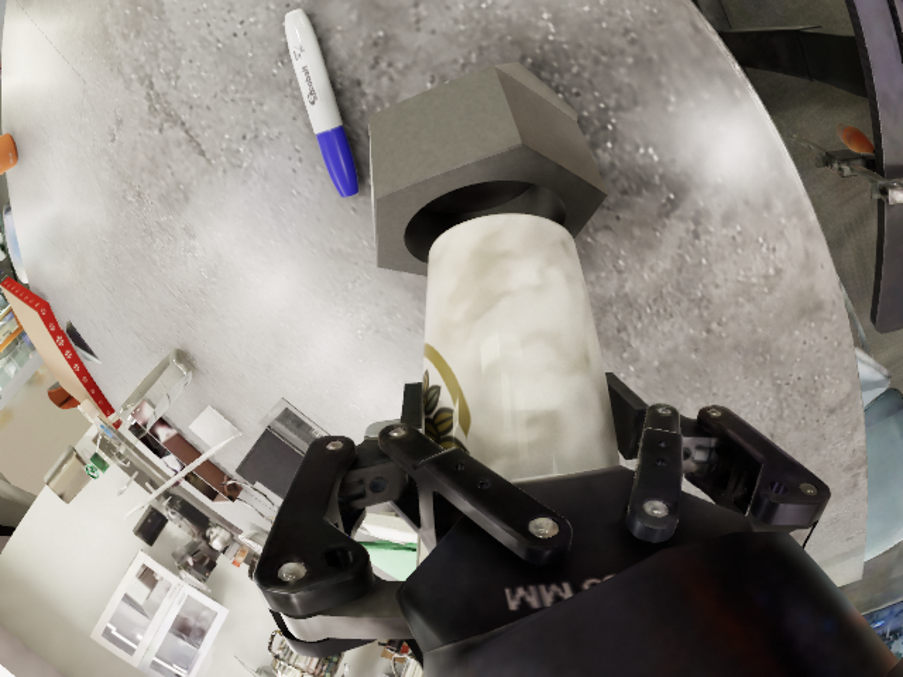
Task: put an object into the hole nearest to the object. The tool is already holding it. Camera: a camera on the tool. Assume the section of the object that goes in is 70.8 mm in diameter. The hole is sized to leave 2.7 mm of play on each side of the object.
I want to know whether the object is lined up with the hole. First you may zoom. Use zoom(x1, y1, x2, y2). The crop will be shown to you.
zoom(240, 130, 700, 590)
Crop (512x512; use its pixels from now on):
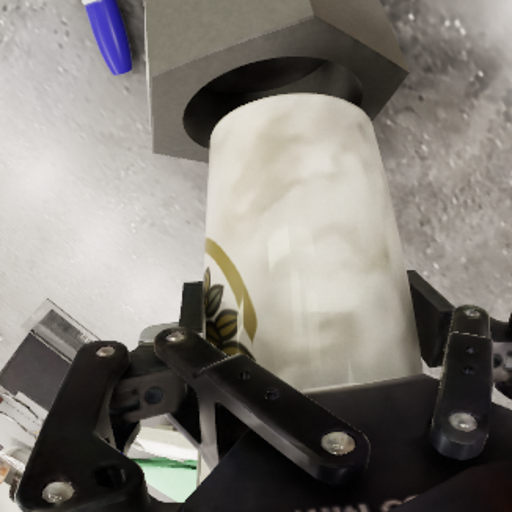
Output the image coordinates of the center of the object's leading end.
(291, 132)
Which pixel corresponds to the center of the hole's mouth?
(274, 113)
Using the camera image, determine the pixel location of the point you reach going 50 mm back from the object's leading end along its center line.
(302, 253)
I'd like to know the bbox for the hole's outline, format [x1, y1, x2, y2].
[182, 56, 362, 154]
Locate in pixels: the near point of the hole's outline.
(260, 60)
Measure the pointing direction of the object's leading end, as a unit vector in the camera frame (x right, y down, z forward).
[-0.05, -0.96, 0.26]
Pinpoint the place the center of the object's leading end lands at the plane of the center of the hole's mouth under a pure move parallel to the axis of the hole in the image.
(286, 110)
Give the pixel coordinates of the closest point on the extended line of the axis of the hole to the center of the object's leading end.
(279, 135)
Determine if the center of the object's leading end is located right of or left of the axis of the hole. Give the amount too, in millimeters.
right, 5 mm
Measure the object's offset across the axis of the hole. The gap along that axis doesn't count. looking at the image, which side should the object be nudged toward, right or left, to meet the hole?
left
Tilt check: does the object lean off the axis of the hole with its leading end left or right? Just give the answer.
right
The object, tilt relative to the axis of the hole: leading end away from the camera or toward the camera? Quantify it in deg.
0 deg
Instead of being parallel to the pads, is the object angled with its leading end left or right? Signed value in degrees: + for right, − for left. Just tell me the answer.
0
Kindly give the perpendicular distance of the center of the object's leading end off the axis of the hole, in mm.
5 mm
